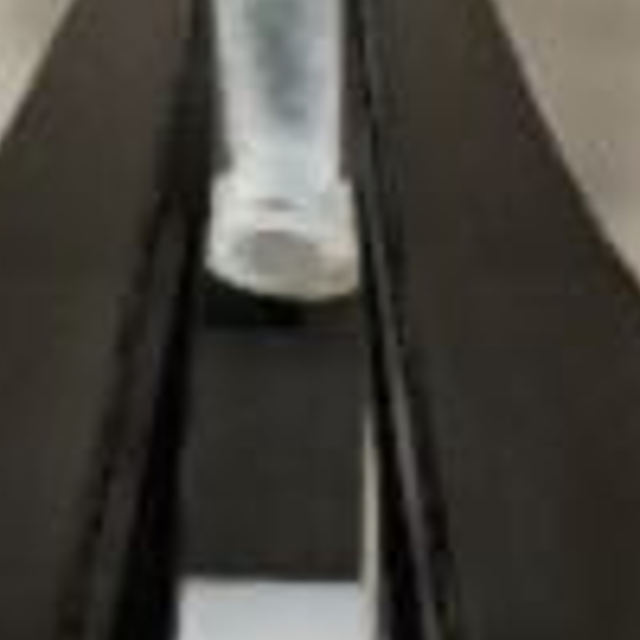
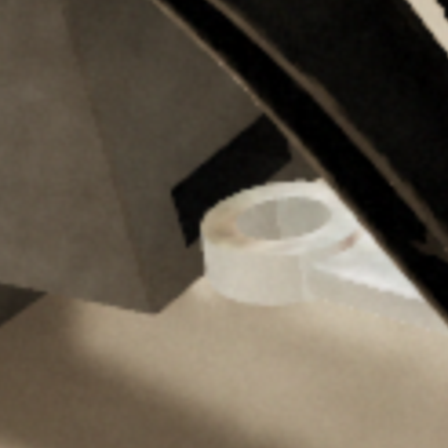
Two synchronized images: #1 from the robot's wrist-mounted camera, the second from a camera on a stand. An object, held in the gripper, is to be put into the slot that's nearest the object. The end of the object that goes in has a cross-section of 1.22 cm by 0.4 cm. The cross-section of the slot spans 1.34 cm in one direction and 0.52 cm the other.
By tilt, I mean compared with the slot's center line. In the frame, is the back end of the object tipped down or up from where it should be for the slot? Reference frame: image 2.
down
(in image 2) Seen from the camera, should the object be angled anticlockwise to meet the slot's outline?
Yes
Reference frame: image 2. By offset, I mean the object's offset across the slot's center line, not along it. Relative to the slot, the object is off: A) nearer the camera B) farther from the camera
A
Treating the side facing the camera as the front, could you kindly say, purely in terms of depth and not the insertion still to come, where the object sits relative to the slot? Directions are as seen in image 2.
In front of it
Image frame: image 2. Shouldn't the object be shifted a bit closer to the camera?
No
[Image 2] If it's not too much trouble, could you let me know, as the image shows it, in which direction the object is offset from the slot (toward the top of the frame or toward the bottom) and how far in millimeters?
Toward the bottom of the frame, 3.9 mm
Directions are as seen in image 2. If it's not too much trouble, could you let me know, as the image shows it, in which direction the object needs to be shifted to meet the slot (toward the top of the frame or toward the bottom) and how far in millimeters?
Toward the top of the frame, 3.9 mm
